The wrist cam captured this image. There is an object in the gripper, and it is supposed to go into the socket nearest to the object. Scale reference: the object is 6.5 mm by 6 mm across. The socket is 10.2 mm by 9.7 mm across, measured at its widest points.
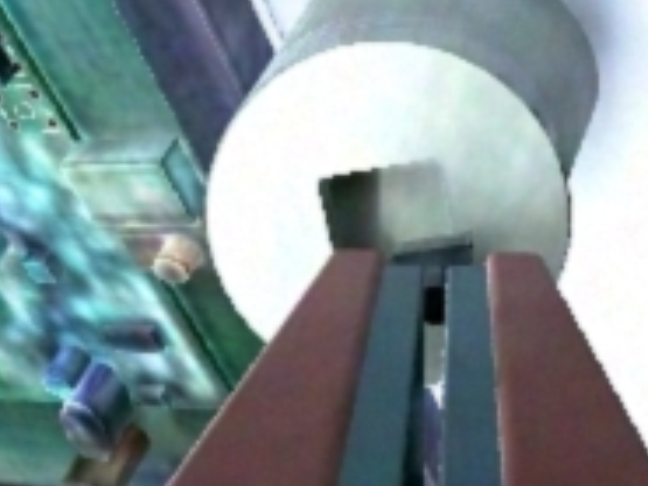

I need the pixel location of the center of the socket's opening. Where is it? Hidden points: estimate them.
(388, 224)
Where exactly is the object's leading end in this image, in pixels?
(437, 266)
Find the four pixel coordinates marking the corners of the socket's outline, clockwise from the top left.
(315, 179), (438, 157), (459, 268), (341, 289)
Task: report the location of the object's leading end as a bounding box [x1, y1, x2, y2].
[393, 229, 481, 302]
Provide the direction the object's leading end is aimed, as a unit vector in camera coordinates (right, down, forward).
[-0.01, -0.36, 0.93]
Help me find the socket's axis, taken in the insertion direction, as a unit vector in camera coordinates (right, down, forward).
[-0.01, -0.40, 0.92]
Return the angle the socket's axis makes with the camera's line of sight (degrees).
17
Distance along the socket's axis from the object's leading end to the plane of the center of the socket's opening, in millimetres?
1.1 mm
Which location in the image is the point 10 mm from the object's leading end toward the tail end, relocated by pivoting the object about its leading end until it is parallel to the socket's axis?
(435, 307)
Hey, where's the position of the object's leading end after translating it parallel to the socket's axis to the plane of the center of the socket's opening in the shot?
(438, 262)
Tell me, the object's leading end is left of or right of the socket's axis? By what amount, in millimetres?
4.4 mm right
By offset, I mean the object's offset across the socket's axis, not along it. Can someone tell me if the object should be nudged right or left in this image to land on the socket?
It should be nudged left.
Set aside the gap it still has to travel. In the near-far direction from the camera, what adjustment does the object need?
Move it nearer the camera.
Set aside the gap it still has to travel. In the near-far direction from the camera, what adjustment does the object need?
Move it nearer the camera.
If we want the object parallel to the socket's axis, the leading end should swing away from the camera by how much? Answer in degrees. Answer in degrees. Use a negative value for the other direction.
-2
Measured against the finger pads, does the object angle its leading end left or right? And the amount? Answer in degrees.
0 degrees
